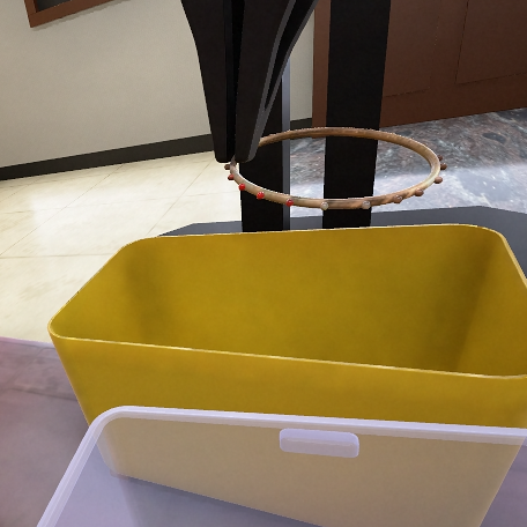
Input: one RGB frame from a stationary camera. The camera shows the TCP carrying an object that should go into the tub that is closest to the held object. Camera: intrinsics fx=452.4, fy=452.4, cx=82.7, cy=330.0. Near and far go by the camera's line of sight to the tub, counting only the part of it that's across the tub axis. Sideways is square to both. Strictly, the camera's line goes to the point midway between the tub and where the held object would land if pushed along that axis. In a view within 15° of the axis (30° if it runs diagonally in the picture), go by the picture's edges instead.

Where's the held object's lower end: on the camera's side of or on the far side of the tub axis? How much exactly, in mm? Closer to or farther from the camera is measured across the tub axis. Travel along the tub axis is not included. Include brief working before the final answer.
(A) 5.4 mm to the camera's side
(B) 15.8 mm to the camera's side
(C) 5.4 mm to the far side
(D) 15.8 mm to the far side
Bottom at (325, 167), tub at (260, 281)
Gap along the axis ≈ 29.2 mm
Pushed straight in, it lands at (322, 257)
Its miss has a component of 21.3 px away from the camera
Scale that way ≈ 1.35 px/mm
Offset = 21.3 / 1.35 = 15.8 mm
=> D

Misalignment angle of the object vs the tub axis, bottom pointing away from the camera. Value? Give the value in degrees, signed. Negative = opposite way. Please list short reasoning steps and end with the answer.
If it were straight, the object would be seen about 75° from end-on
It's seen about 68° from end-on
Its top leans 75 - 68 = 7° towards the camera, so its bottom points away from the camera
=> 7

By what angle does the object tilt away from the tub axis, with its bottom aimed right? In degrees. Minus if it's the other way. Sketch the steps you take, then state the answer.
Bottom at (325, 167)
10 mm back along its center line: (333, 132)
If it were straight, that would be at (327, 131)
The difference has a component of 5.7 px right
At about 4.03 px/mm, that's 5.7 / 4.03 = 1.4 mm
Its top leans asin(1.4 / 10) = 8° that way, so its bottom points left
=> -8

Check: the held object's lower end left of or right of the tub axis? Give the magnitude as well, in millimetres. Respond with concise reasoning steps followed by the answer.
Bottom at (325, 167), tub at (260, 281)
Gap along the axis ≈ 29.2 mm
Pushed straight in, it lands at (322, 257)
Its miss has a component of 62.2 px right
Scale that way ≈ 3.39 px/mm
Offset = 62.2 / 3.39 = 18.3 mm
=> 18.3 mm right
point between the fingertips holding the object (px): (234, 161)
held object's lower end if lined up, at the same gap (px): (257, 191)
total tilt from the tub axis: 11°
